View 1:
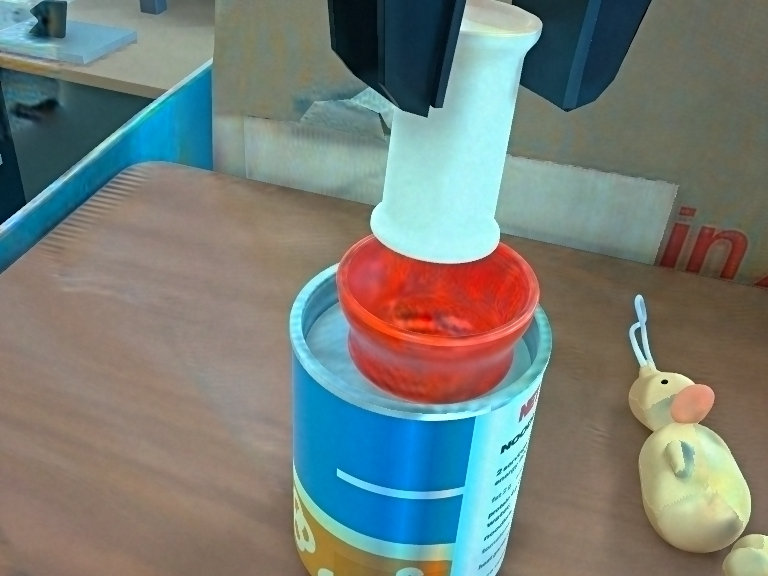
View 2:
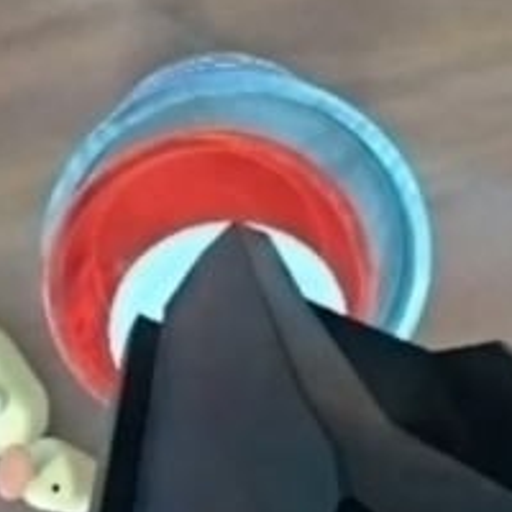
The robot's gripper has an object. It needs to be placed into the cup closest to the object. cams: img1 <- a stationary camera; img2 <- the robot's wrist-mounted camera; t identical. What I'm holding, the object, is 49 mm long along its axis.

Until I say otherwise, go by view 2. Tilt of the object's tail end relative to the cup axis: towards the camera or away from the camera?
Away
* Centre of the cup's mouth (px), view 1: (438, 276)
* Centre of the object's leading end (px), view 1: (434, 231)
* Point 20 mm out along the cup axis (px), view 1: (446, 202)
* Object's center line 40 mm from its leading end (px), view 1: (461, 57)
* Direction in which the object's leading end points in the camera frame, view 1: [-0.11, 0.85, 0.52]
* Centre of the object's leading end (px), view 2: (228, 329)
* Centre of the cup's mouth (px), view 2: (211, 299)
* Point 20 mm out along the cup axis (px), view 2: (215, 364)
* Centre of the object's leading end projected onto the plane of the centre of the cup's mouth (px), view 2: (224, 294)
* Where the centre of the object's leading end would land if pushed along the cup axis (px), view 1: (429, 274)
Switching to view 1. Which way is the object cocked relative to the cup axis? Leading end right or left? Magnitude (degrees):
Left, 3 degrees
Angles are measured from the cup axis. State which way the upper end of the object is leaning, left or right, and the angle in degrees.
Right, 3 degrees
